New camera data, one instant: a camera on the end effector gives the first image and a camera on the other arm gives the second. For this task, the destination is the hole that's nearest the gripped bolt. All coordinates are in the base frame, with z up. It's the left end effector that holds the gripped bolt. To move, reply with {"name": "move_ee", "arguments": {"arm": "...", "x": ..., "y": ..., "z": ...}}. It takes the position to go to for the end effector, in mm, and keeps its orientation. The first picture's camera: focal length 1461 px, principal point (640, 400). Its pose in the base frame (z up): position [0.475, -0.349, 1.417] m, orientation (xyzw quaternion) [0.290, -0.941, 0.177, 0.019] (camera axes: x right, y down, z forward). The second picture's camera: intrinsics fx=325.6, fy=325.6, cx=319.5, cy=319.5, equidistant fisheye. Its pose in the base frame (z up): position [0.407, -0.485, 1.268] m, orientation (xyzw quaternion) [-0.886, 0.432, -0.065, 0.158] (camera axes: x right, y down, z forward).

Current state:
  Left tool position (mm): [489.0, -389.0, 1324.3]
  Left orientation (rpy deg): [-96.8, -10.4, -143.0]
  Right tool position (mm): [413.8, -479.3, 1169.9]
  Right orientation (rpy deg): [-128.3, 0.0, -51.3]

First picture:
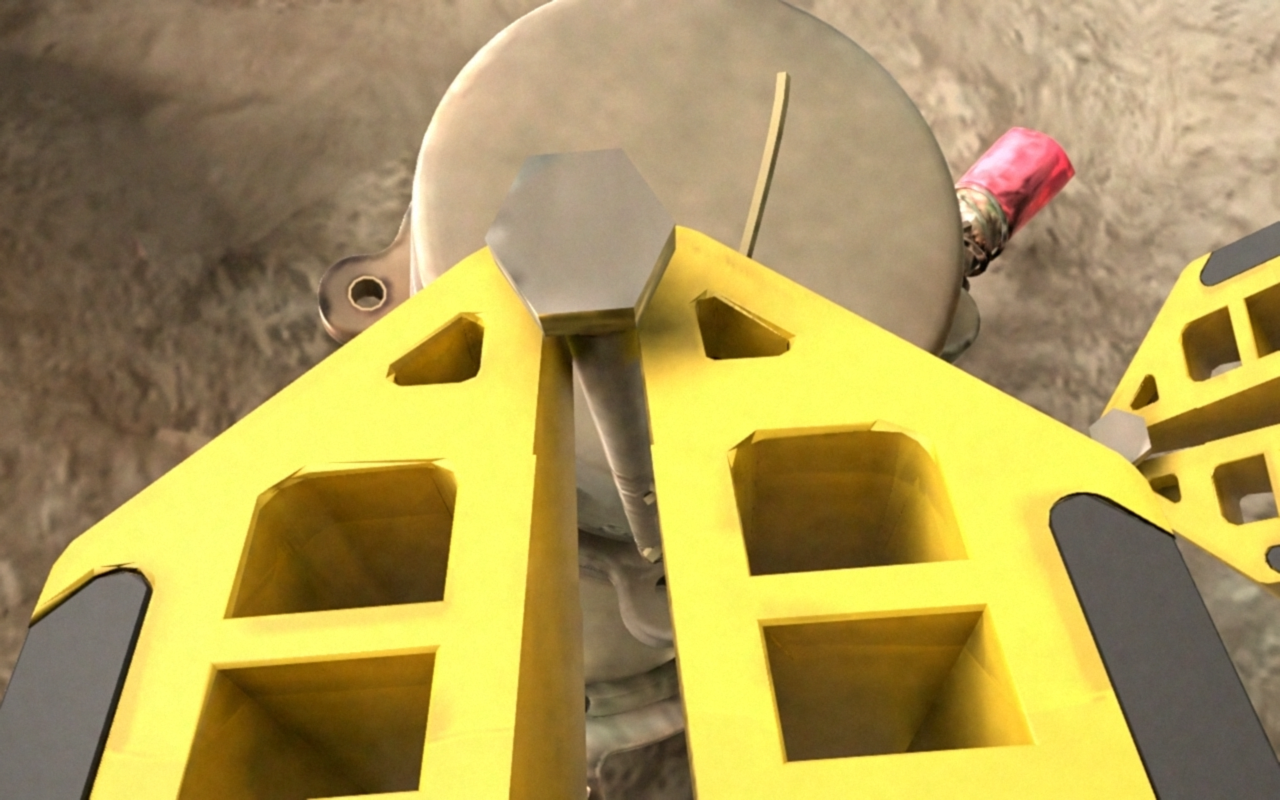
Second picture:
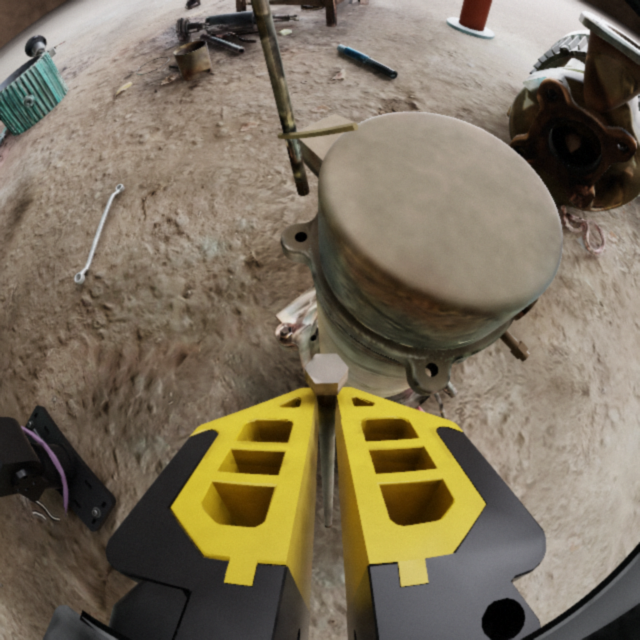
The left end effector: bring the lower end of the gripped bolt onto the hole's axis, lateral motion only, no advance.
{"name": "move_ee", "arguments": {"arm": "left", "x": 482.2, "y": -390.9, "z": 1324.3}}
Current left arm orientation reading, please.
[-96.8, -10.4, -143.0]
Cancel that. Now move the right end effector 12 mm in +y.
{"name": "move_ee", "arguments": {"arm": "right", "x": 413.8, "y": -467.3, "z": 1169.9}}
